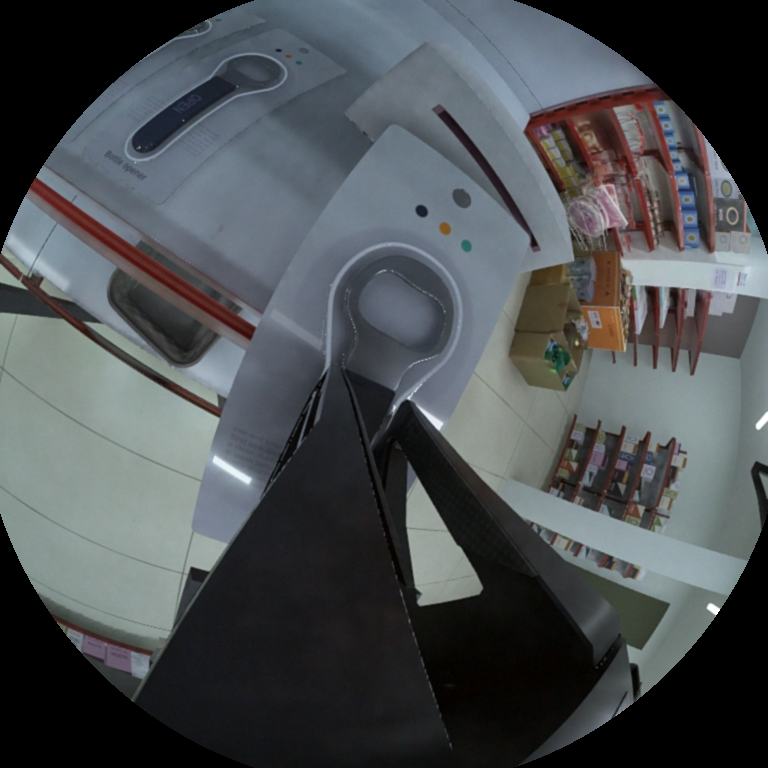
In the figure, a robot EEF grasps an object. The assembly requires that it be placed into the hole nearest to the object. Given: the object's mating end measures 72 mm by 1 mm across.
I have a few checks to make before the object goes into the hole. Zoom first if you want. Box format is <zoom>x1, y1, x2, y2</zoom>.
<zoom>240, 40, 660, 460</zoom>
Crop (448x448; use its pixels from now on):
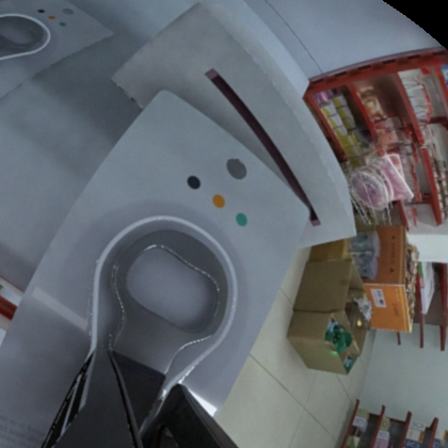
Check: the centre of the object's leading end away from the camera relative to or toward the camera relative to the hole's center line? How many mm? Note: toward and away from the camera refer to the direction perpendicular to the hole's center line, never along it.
Toward, 4 mm
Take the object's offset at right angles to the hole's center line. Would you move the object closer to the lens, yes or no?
No
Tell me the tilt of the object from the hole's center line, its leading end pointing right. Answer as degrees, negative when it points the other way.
9
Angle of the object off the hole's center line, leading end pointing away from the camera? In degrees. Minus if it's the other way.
-20
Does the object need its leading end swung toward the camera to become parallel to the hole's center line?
No
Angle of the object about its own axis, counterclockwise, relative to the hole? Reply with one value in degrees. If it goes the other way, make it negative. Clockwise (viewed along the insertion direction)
11
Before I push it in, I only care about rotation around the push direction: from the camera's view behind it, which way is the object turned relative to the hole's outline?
Counterclockwise
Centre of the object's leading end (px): (246, 149)
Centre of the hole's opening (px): (274, 152)
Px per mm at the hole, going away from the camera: 2.1
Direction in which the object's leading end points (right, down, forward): [0.45, -0.89, -0.05]
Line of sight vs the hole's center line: 25°
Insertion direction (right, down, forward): [0.34, -0.88, 0.32]
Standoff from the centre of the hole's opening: 14 mm
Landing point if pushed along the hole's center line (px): (251, 136)
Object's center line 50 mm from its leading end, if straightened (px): (219, 233)
